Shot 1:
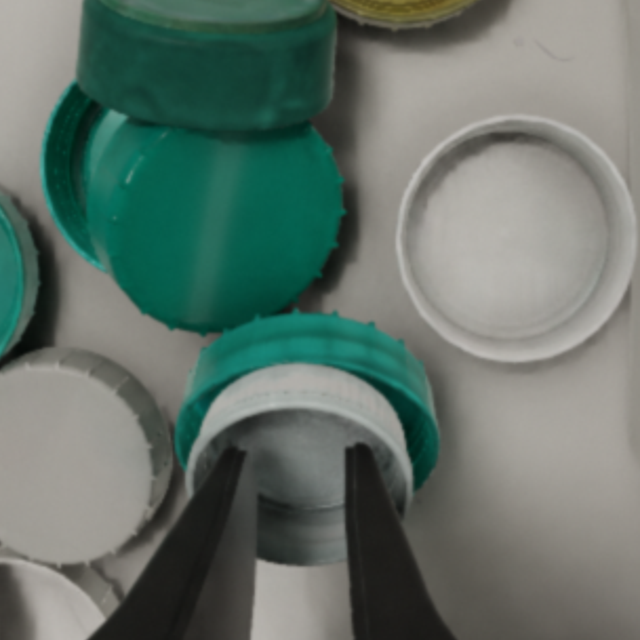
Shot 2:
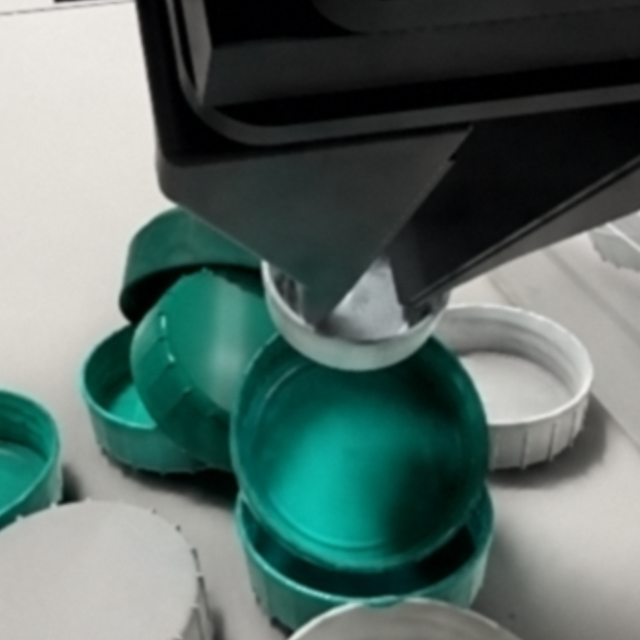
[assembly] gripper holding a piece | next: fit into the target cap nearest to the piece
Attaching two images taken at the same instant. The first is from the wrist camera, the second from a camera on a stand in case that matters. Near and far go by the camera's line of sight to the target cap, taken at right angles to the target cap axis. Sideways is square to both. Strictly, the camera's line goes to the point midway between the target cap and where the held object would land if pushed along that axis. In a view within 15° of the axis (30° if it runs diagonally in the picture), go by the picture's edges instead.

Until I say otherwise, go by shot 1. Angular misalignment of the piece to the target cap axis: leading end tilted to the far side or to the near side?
Far side
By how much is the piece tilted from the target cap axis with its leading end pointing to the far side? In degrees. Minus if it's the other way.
11
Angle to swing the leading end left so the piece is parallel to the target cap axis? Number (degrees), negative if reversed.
1
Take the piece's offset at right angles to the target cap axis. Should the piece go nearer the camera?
No
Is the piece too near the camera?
Yes
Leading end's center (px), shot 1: (303, 438)
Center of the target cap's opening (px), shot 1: (306, 453)
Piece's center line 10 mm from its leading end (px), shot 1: (298, 492)
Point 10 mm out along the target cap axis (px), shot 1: (303, 508)
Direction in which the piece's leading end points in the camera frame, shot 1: [0.09, -0.63, 0.77]
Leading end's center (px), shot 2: (351, 299)
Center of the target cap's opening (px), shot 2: (361, 430)
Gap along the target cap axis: 11 mm
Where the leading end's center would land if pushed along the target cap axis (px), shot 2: (341, 324)
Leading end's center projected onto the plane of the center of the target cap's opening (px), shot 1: (306, 376)
